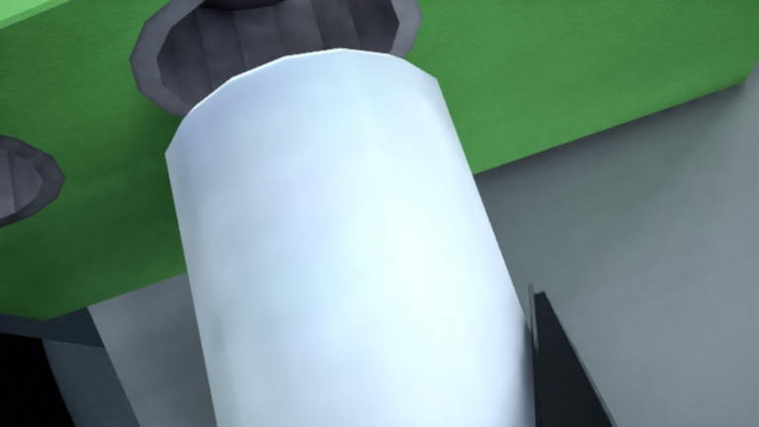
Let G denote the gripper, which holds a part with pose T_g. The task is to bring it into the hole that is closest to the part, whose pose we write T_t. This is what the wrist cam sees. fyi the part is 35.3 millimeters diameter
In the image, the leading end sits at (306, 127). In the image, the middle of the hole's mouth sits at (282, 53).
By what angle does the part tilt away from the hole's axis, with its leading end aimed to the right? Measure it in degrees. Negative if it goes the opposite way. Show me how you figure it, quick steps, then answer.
Leading end at (306, 127)
30 mm back along its center line: (368, 351)
If it were straight, that would be at (367, 354)
The difference has a component of 2.6 px to the right
At about 8.77 px/mm, that's 2.6 / 8.77 = 0.3 mm
Its rear end leans asin(0.3 / 30) = 1° that way, so its leading end points to the left
Final answer: -1
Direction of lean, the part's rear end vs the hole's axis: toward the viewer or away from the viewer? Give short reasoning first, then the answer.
If it were straight, the part would be seen about 64° from end-on
It's seen about 60° from end-on
Its rear end leans 64 - 60 = 4° toward the viewer, so its leading end points away from the viewer
Final answer: toward
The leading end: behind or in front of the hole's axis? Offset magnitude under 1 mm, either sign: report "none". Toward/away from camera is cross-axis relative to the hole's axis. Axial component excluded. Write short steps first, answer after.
Leading end at (306, 127), hole at (282, 53)
Gap along the axis ≈ 18.4 mm
Pushed straight in, it lands at (274, 8)
Its miss has a component of 45.5 px toward the viewer
Scale that way ≈ 3.99 px/mm
Offset = 45.5 / 3.99 = 11.4 mm
Final answer: in front
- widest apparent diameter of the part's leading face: 269 px
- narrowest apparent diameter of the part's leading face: 136 px
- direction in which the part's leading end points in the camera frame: [-0.27, -0.89, 0.37]
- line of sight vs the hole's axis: 58 degrees
